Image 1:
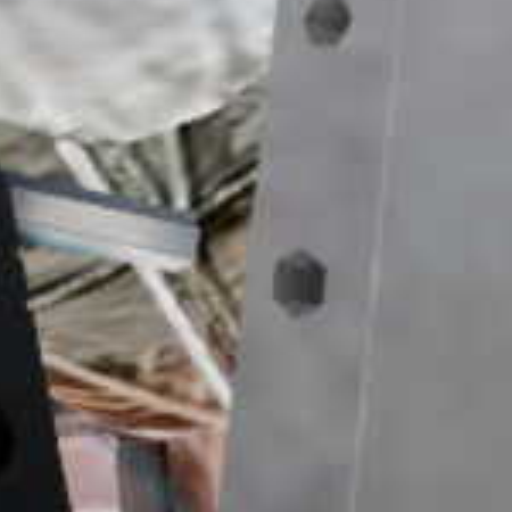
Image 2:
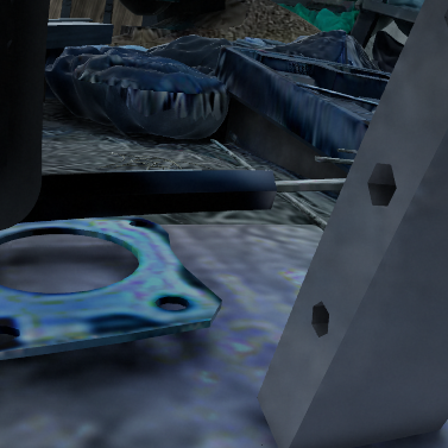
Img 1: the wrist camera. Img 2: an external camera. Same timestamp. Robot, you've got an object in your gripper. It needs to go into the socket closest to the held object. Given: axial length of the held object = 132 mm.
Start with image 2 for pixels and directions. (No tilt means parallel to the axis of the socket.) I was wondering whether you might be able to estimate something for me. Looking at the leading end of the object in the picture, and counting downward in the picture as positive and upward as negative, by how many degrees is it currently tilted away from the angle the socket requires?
-3°

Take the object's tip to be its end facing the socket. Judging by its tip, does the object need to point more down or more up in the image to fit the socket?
down

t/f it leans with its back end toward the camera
true

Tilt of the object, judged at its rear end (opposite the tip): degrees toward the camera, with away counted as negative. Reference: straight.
3°

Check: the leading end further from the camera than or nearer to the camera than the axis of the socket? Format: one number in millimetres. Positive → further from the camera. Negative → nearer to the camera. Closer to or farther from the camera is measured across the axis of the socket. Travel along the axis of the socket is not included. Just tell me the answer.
1

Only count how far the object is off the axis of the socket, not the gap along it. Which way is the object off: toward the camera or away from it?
Away from the camera, 1 mm.

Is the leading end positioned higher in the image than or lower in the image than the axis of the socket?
Lower

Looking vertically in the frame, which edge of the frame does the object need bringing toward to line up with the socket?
The top edge
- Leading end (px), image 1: x=179, y=241
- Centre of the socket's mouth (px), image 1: x=298, y=283
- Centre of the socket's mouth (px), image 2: x=381, y=185
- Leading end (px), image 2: x=266, y=189
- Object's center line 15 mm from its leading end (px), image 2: x=159, y=191
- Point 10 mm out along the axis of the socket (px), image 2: x=322, y=180
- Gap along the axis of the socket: 18 mm
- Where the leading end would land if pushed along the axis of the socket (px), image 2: x=377, y=195
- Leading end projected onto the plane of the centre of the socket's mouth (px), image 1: x=299, y=265
